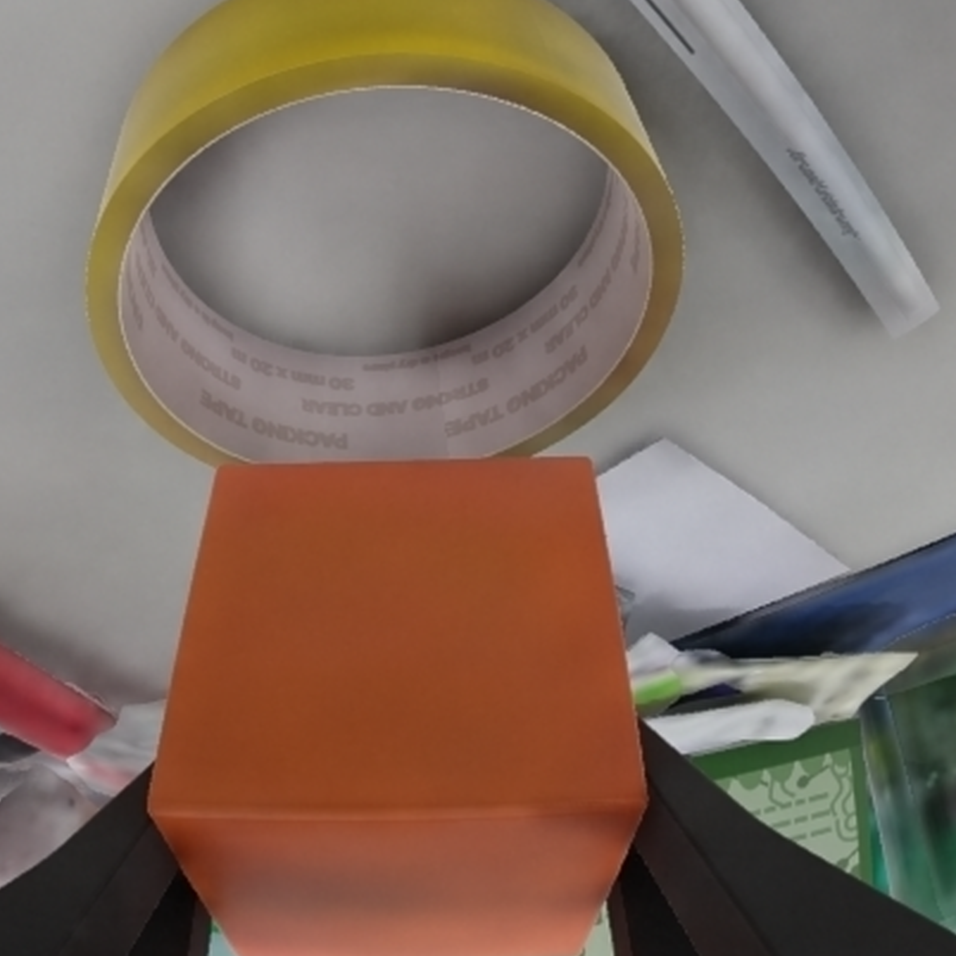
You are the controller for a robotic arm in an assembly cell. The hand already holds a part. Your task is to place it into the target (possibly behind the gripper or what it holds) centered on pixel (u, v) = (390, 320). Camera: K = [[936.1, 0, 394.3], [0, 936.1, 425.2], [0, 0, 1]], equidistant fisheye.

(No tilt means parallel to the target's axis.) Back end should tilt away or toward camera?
away
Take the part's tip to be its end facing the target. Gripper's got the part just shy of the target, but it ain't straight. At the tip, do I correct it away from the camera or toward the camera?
Toward
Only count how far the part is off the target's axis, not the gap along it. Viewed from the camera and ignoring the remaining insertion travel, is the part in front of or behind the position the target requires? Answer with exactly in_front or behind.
behind
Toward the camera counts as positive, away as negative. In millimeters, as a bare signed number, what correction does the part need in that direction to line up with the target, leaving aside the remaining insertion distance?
25.1
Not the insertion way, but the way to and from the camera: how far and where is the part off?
25.1 mm too far from the camera
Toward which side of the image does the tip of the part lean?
Right
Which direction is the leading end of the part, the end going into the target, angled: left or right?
right
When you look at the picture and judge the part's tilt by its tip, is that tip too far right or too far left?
The tip is too far right.
